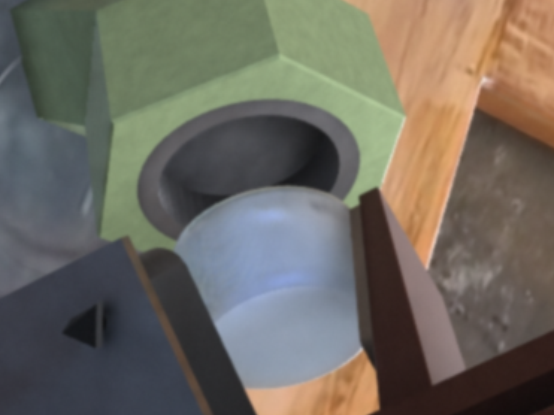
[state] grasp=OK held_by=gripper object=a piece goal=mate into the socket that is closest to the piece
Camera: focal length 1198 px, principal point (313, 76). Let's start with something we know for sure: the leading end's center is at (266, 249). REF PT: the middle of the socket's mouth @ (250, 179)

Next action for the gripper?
Shift the piece 5 mm away from the viewer. Then slide it straight in.
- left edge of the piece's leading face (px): (172, 272)
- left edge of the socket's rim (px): (160, 200)
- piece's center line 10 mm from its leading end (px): (278, 299)
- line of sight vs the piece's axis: 53 deg
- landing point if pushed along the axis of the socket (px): (245, 159)
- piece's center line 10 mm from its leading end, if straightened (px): (278, 300)
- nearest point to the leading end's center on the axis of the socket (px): (271, 269)
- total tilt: 1 deg
